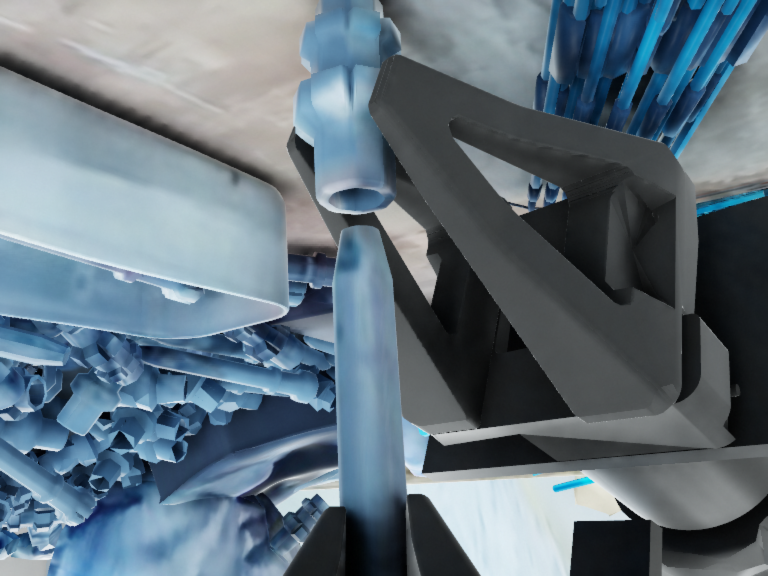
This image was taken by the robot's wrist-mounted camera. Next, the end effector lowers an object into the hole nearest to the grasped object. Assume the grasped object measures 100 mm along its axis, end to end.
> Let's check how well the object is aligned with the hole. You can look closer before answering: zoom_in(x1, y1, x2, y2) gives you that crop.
zoom_in(170, 120, 510, 460)
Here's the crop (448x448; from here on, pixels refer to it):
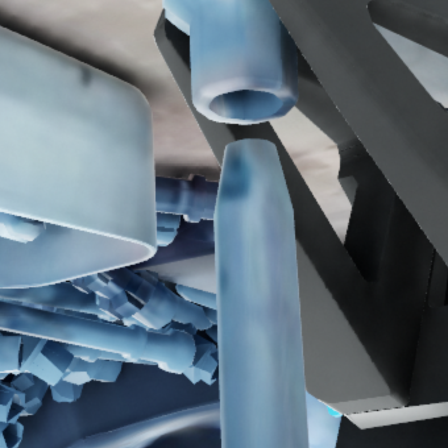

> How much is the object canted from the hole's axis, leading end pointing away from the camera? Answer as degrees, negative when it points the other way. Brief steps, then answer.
Leading end at (250, 147)
30 mm back along its center line: (262, 374)
If it were straight, that would be at (261, 374)
The difference has a component of 0.2 px further from the camera
At about 1.05 px/mm, that's 0.2 / 1.05 = 0.2 mm
Its tail end leans asin(0.2 / 30) = 0° that way
Answer: 0

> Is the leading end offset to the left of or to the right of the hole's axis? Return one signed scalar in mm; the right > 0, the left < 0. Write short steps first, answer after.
Leading end at (250, 147), hole at (245, 104)
Gap along the axis ≈ 9.3 mm
Pushed straight in, it lands at (246, 83)
Its miss has a component of 2.1 px to the right
Scale that way ≈ 7.2 px/mm
Offset = 2.1 / 7.2 = 0.3 mm
Answer: 0.3

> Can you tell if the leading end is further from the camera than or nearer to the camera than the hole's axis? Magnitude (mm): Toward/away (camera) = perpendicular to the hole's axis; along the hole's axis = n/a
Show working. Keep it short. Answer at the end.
Leading end at (250, 147), hole at (245, 104)
Gap along the axis ≈ 9.3 mm
Pushed straight in, it lands at (246, 83)
Its miss has a component of 20.9 px nearer to the camera
Scale that way ≈ 2.97 px/mm
Offset = 20.9 / 2.97 = 7.0 mm
Answer: Nearer, 7.0 mm

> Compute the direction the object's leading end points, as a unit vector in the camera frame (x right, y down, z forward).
[-0.06, -0.96, 0.28]
